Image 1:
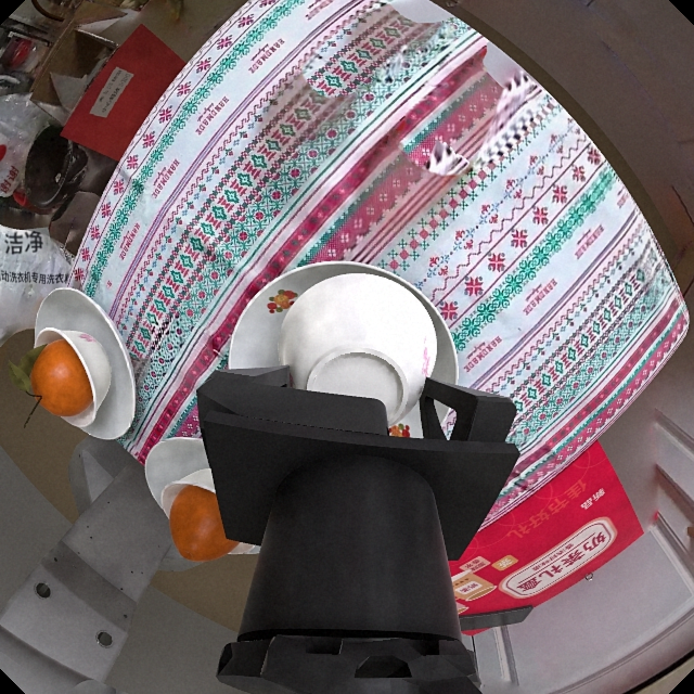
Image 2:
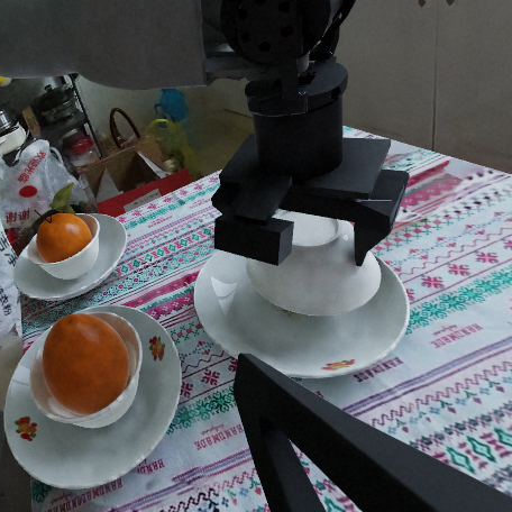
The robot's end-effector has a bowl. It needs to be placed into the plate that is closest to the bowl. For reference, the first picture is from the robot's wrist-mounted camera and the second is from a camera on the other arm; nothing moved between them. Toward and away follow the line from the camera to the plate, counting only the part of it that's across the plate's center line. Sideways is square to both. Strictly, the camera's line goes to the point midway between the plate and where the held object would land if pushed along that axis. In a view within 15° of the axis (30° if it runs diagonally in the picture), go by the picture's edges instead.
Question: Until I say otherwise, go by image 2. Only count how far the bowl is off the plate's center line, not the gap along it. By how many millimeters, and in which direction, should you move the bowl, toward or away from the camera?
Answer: 21.8 mm toward the camera
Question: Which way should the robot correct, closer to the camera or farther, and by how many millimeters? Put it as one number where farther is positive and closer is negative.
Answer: -21.8 mm
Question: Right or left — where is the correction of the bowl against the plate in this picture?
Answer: Left
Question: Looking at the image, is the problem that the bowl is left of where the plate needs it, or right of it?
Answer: It's right of it.
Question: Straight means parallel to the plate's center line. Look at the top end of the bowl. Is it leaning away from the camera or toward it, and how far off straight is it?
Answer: Toward the camera, 3.8 degrees
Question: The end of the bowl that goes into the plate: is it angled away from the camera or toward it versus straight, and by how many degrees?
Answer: Away from the camera, 3.8°
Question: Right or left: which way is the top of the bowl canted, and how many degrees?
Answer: Right, 2.4 degrees
